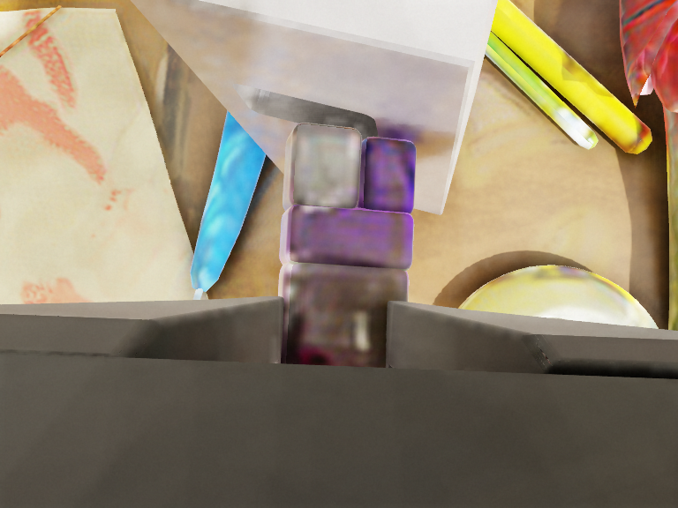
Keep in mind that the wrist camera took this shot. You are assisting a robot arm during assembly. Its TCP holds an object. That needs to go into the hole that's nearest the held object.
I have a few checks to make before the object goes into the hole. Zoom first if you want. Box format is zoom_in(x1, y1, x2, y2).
zoom_in(170, 20, 550, 400)
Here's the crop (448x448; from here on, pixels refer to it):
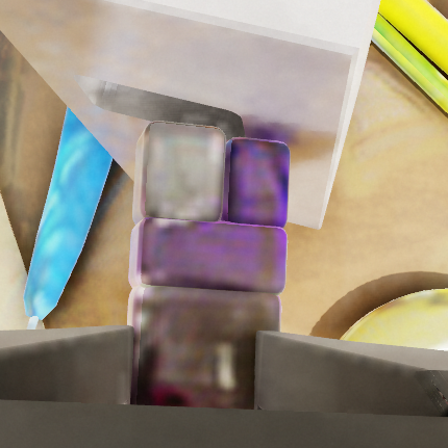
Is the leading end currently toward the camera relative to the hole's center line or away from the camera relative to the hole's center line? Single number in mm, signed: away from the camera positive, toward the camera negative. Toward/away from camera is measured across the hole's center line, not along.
-1.0
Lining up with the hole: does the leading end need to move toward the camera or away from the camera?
Away
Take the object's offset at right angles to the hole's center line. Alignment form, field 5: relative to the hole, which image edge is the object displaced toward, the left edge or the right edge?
Right edge
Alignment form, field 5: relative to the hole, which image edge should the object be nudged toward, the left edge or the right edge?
Left edge
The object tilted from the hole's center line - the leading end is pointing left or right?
Left
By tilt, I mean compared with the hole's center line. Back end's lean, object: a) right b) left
a
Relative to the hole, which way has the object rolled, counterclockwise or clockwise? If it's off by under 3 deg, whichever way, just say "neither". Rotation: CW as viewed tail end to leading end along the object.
Clockwise
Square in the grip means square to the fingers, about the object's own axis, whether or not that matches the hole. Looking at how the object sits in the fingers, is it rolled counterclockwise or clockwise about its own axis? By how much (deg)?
Clockwise, 11.5 deg
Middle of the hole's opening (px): (162, 110)
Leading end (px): (211, 133)
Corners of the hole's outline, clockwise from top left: (68, 72), (240, 113), (247, 144), (96, 107)
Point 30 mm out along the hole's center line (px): (106, 303)
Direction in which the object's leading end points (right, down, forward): [0.05, -1.00, 0.06]
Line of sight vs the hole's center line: 75.0 deg
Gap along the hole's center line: 1.5 mm
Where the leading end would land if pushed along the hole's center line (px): (214, 124)
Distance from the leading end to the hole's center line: 8.0 mm
